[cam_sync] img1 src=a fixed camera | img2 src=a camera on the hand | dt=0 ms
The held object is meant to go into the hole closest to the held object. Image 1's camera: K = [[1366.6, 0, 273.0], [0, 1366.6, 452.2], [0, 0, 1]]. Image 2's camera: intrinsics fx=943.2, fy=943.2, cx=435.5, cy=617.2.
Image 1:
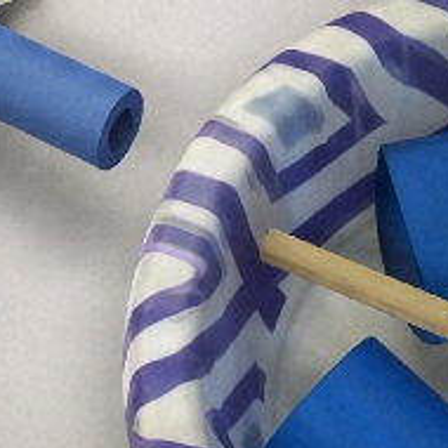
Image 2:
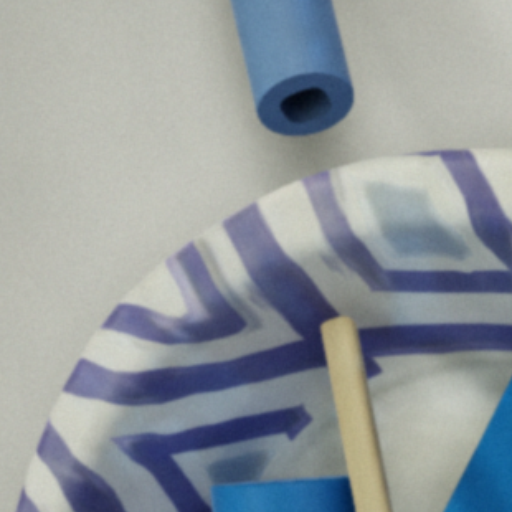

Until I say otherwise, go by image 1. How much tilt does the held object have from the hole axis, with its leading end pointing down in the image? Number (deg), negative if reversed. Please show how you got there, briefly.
Leading end at (266, 244)
20 mm back along its center line: (370, 287)
If it were straight, that would be at (370, 294)
The difference has a component of 5.8 px up in the image
At about 6.07 px/mm, that's 5.8 / 6.07 = 1.0 mm
Its tail end leans asin(1.0 / 20) = 3° that way, so its leading end points down in the image
So: 3
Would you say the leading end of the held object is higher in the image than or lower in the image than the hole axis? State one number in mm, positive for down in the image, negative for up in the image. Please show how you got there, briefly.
Leading end at (266, 244), hole at (120, 130)
Gap along the axis ≈ 31.1 mm
Pushed straight in, it lands at (111, 169)
Its miss has a component of 39.7 px down in the image
Scale that way ≈ 5.85 px/mm
Offset = 39.7 / 5.85 = 6.8 mm
So: 6.8
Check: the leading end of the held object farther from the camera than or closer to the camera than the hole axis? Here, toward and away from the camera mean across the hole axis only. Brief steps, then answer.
Image 1: leading end at (266, 244), hole at (120, 130)
Image 2: leading end at (338, 324), hole at (306, 105)
Let g be the gap along the axis, d the offset away from image 1's camera, and s the offset downward in image 1
s ≈ 6.8 mm
In image 1 it looks 29.8 mm out along the axis: 0.92 g + 0.39 d - 0.01 s = 29.8
In image 2 it looks -3.0 mm across the axis (right is positive): 0.66 d - 0.75 s = -3.0
Solving: g = 31.1 mm, d = 3.2 mm
So: farther
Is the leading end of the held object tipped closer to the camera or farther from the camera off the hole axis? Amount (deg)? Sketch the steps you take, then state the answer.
If it were straight, the held object would be seen about 74° from end-on
It's seen about 68° from end-on
Its tail end leans 74 - 68 = 6° closer to the camera, so its leading end points farther from the camera
So: farther, 6°
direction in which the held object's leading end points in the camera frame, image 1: [-0.86, -0.41, 0.31]
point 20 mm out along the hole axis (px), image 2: (336, 232)
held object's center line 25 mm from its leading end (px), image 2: (367, 476)
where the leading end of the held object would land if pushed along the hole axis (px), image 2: (293, 136)
